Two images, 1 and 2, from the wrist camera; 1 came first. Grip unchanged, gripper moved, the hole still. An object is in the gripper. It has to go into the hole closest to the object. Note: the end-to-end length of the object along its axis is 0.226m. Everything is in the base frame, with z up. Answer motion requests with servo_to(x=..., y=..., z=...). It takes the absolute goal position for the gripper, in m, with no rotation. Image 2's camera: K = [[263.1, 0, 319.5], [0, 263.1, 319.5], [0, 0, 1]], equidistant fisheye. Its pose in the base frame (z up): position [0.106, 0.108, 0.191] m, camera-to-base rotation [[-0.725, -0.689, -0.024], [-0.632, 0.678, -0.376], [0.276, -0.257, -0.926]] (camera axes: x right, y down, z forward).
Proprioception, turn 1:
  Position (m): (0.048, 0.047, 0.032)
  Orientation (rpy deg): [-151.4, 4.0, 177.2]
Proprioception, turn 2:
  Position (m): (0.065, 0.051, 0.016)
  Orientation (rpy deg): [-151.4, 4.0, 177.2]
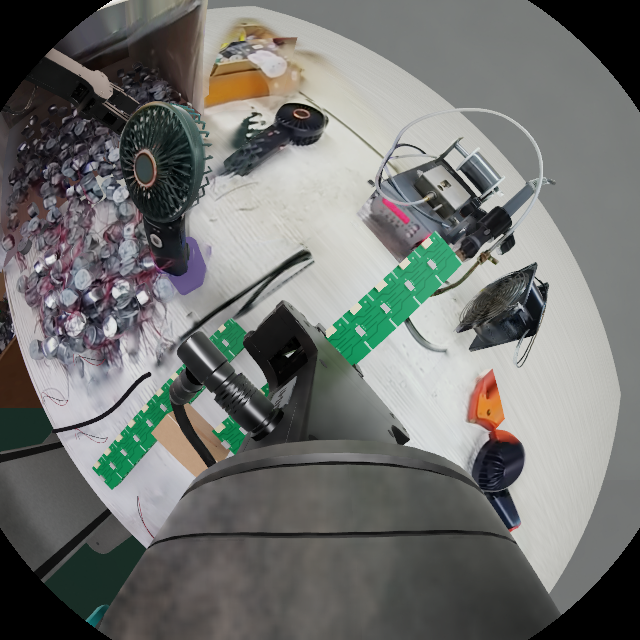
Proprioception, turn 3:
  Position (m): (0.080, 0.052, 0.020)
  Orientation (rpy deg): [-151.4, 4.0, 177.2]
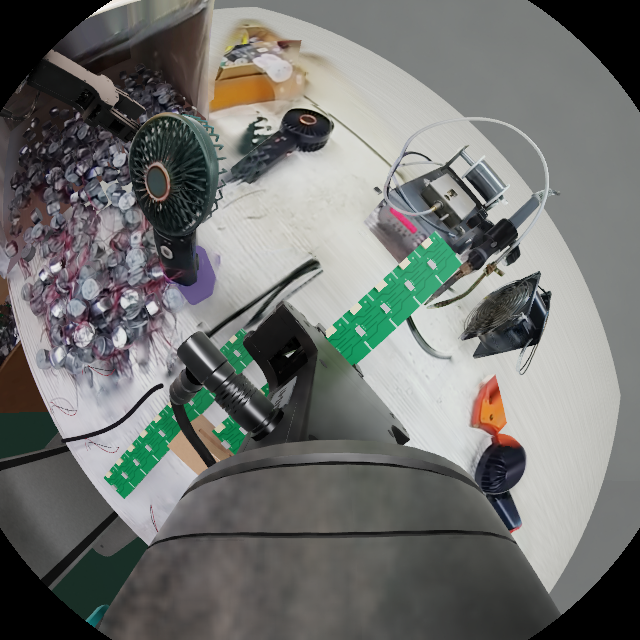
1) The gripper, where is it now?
(0.080, 0.052, 0.020)
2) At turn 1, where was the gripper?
(0.048, 0.047, 0.032)
